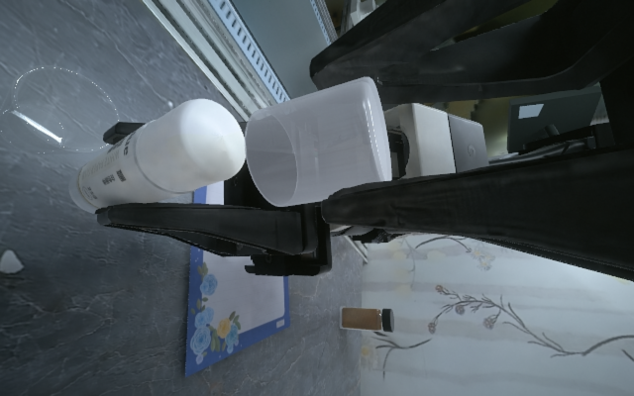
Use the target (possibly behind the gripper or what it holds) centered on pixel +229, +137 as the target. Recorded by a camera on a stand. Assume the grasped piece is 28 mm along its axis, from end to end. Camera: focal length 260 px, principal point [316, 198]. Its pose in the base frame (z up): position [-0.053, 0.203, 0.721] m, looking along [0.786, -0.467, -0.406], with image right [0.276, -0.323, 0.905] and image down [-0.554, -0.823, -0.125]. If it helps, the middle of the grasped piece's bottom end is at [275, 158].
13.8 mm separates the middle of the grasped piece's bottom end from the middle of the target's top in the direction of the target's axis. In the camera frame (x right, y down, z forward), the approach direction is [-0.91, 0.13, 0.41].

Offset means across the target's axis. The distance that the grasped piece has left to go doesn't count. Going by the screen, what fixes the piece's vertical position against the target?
Bring it higher
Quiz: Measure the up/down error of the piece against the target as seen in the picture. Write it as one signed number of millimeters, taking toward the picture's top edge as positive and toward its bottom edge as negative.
-8 mm
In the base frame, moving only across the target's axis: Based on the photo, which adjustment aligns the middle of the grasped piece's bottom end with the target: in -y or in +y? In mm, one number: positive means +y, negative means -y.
8
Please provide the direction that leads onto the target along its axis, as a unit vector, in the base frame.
[0.00, 0.00, -1.00]
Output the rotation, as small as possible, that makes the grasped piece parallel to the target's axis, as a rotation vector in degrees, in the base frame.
[0, -2, 0]
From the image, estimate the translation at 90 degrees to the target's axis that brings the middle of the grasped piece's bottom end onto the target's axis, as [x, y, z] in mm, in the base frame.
[4.2, 7.7, 0.0]
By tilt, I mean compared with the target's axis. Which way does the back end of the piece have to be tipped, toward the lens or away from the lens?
Toward the lens
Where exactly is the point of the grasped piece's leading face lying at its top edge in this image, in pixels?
[261, 109]
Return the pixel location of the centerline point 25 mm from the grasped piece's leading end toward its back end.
[369, 137]
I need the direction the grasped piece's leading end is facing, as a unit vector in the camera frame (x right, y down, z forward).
[-0.92, 0.14, 0.38]
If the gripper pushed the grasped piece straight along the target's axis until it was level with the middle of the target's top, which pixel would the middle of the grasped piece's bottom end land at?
[234, 167]
